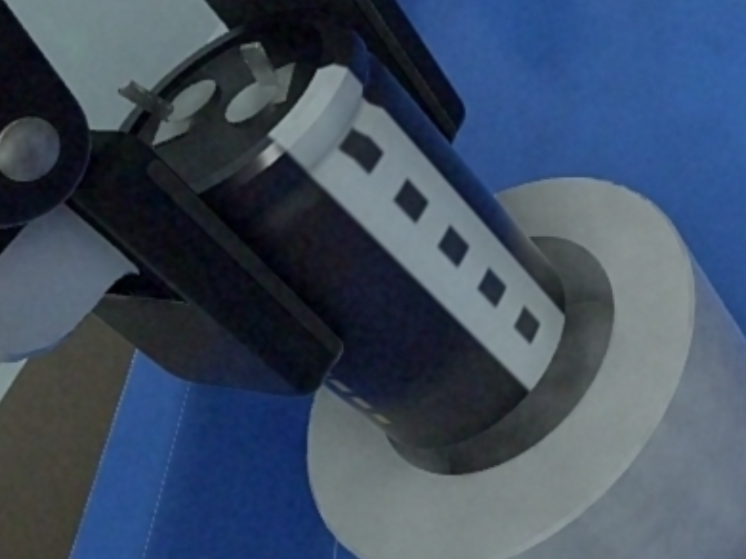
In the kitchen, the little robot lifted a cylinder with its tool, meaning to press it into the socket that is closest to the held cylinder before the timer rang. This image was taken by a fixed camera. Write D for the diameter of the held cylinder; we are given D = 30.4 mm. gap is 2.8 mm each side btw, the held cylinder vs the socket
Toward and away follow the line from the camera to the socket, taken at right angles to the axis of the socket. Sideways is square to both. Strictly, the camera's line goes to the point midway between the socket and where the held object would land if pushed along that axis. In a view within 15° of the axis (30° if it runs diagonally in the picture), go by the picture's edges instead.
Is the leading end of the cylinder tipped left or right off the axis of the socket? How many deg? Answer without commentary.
1° right
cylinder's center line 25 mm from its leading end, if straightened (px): [369, 241]
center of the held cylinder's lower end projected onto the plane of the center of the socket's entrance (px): [472, 346]
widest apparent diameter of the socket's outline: 278 px
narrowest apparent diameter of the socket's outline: 185 px
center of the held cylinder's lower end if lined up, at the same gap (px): [493, 342]
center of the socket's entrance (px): [495, 344]
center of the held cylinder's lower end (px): [470, 343]
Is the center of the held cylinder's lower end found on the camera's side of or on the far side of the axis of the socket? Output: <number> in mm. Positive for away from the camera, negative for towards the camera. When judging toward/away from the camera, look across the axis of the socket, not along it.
3
